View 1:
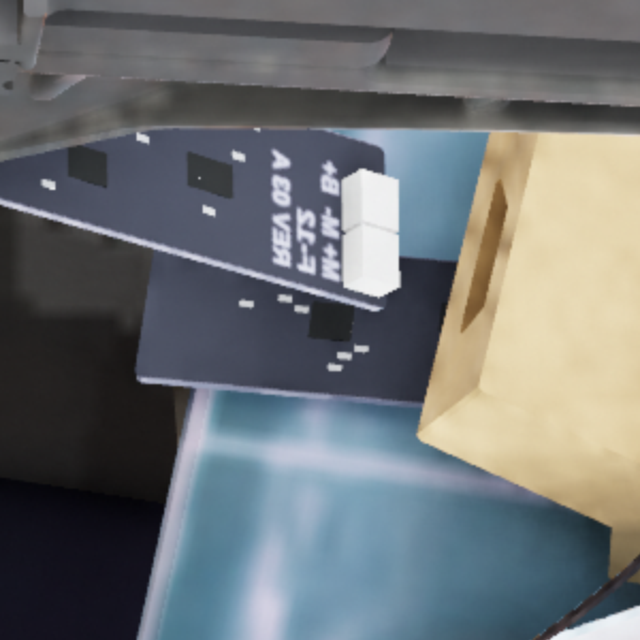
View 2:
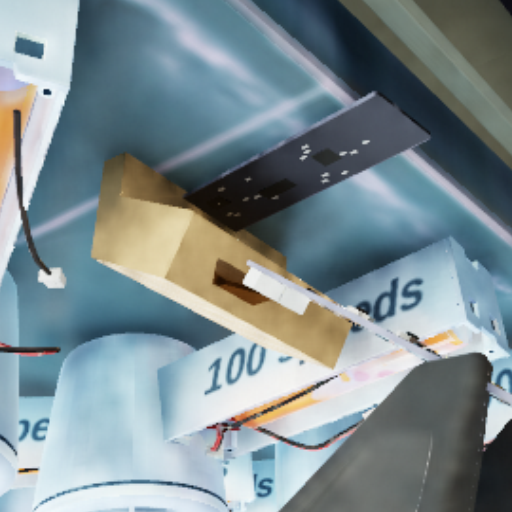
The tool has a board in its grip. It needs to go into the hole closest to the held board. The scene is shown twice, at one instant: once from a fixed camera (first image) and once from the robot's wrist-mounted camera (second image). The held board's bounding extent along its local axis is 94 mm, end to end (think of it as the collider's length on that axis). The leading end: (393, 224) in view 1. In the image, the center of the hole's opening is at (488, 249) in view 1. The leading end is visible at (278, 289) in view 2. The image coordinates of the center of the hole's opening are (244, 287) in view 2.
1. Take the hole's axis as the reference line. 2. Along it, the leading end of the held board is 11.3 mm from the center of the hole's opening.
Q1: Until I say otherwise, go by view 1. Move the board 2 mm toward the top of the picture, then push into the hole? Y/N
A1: No. Swing the board's back end 7° toward the top of the picture and 17° away from the viewer, pivoting on its leading end. Then make that move, and push it straight in.
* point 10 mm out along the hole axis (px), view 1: (410, 213)
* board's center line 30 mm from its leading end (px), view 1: (171, 157)
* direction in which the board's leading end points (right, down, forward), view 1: [0.81, 0.22, 0.54]
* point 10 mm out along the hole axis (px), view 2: (276, 295)
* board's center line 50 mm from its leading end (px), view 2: (416, 364)
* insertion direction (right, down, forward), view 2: [-0.73, -0.15, 0.67]
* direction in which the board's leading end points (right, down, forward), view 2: [-0.49, -0.20, 0.85]
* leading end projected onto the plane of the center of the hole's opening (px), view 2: (241, 279)
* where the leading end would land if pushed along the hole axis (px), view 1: (481, 265)
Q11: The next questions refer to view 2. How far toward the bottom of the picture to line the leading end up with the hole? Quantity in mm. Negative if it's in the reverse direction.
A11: +1
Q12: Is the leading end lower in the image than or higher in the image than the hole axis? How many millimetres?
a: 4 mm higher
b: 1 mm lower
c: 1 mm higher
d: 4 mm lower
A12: c
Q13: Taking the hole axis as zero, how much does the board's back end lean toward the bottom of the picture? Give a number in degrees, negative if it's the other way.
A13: +7
